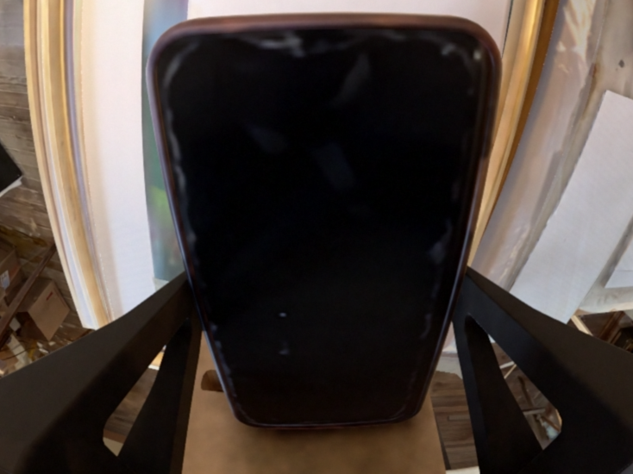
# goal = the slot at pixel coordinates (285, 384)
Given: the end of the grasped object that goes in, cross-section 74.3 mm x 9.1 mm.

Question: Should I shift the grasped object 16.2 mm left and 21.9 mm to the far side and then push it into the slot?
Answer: Yes. It's already straight, so go ahead.
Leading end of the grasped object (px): [328, 421]
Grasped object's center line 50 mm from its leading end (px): [327, 354]
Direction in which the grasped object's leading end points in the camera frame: [0.01, 0.92, 0.39]
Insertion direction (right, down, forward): [0.02, 0.92, 0.38]
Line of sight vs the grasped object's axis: 26°

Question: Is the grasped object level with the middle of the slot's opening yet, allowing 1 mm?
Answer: Yes
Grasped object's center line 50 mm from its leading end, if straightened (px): [325, 353]
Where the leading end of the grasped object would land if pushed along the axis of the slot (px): [328, 422]
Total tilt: 1°
